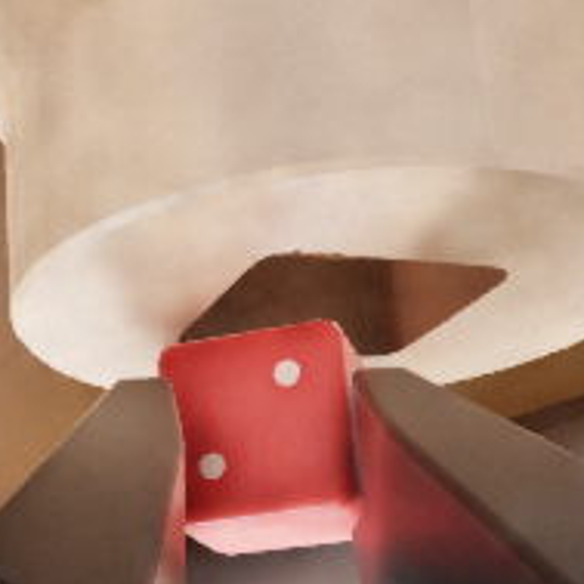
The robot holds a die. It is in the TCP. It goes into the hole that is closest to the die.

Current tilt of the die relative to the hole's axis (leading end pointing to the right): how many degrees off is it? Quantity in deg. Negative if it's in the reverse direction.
0
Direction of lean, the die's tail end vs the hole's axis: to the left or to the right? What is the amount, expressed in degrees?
0°
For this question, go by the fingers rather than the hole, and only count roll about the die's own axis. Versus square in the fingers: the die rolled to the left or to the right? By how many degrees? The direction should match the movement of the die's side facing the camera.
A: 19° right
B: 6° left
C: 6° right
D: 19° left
D
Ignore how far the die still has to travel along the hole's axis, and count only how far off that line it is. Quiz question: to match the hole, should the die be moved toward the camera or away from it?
Toward it
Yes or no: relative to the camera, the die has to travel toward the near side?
Yes
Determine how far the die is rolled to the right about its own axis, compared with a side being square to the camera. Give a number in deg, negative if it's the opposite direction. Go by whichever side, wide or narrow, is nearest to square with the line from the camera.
-12
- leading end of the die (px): (264, 353)
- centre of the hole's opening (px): (335, 309)
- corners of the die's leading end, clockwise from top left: (149, 341), (337, 309), (372, 364), (203, 391)
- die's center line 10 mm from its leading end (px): (276, 480)
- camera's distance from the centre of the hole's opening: 10.6 cm
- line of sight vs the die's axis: 72°
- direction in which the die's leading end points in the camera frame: [-0.05, -0.95, 0.31]
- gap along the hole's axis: 0.7 mm
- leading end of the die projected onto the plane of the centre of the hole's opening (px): (264, 344)
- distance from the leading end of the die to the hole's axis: 8.3 mm
